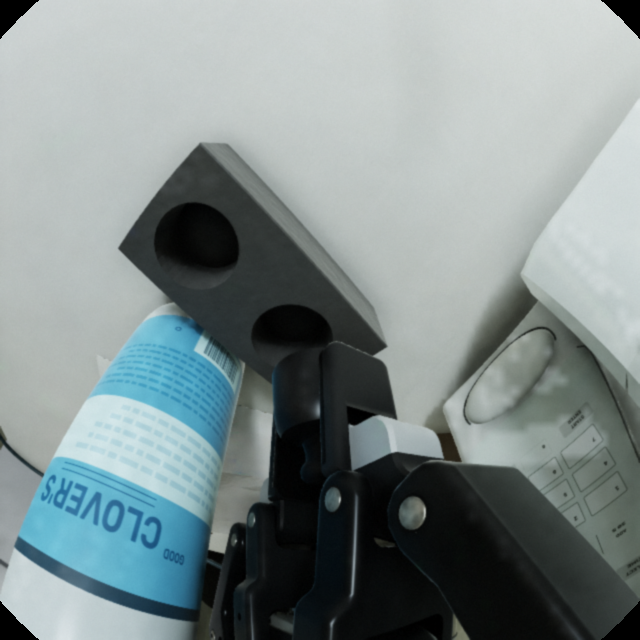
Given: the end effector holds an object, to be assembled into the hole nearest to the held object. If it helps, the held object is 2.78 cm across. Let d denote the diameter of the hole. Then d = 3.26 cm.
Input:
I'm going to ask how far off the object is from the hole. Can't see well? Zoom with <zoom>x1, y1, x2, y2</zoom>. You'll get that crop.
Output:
<zoom>210, 210, 450, 450</zoom>
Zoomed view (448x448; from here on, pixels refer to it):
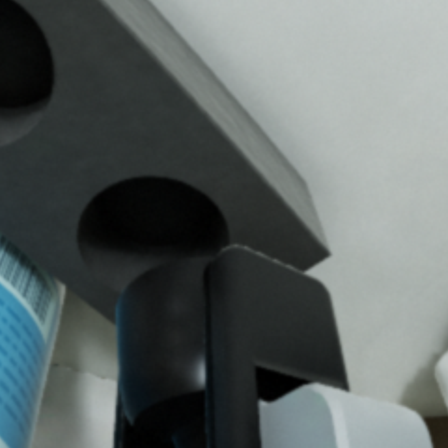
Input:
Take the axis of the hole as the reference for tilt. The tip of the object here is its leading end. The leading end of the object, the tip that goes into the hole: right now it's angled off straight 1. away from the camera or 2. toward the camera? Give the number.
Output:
2
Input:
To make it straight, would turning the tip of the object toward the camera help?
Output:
No
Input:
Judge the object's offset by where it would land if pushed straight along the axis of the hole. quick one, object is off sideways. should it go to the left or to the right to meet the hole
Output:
to the left
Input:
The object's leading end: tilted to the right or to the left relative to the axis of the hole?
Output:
left
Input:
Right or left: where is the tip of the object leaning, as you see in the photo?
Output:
left
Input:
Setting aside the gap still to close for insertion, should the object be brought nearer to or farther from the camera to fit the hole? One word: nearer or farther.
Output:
farther
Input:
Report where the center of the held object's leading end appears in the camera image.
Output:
(193, 301)
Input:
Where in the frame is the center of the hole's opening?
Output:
(152, 243)
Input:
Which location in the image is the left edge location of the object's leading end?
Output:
(115, 306)
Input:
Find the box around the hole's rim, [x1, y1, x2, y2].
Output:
[76, 176, 229, 299]
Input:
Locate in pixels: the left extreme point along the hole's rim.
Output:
(77, 239)
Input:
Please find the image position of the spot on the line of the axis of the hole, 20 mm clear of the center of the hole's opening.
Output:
(147, 307)
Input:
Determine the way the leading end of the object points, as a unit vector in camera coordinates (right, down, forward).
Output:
[-0.13, -0.73, 0.67]
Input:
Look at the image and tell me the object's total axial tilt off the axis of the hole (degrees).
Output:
16
